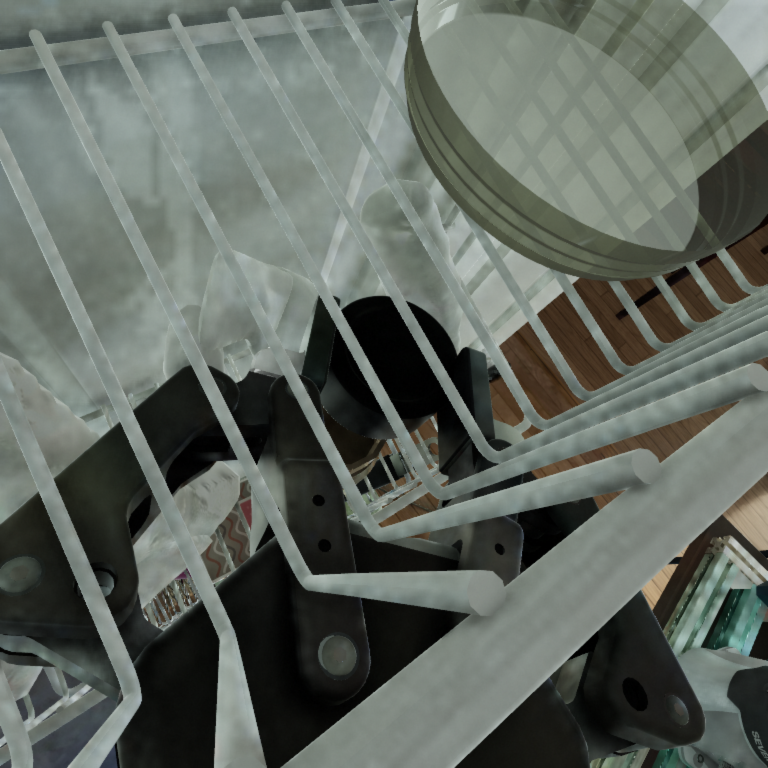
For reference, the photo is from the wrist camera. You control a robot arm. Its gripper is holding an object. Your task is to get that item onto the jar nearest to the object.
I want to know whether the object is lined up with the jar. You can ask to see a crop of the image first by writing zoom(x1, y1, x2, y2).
zoom(250, 270, 490, 510)
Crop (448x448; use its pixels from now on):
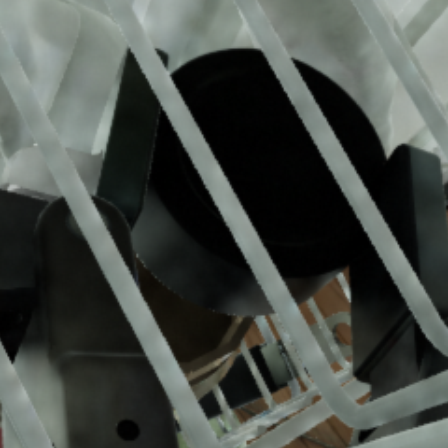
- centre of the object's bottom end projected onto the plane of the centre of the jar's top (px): (210, 237)
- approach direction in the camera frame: [-0.27, 0.35, 0.90]
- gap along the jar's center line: 18.5 mm

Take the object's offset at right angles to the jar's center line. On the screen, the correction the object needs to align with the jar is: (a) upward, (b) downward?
(b) downward

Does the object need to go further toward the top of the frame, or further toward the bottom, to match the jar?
Further toward the bottom
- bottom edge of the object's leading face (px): (238, 318)
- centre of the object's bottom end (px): (234, 203)
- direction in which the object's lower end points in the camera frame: [-0.35, 0.44, 0.82]
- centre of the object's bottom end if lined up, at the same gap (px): (187, 244)

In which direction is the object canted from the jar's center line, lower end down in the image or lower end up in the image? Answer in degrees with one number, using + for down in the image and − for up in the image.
+6

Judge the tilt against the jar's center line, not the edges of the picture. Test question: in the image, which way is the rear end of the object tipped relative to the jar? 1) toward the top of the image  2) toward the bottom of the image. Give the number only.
1
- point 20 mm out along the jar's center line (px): (189, 241)
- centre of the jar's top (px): (167, 274)

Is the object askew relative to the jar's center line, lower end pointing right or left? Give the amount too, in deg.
5 degrees left

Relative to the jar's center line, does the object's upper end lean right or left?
right
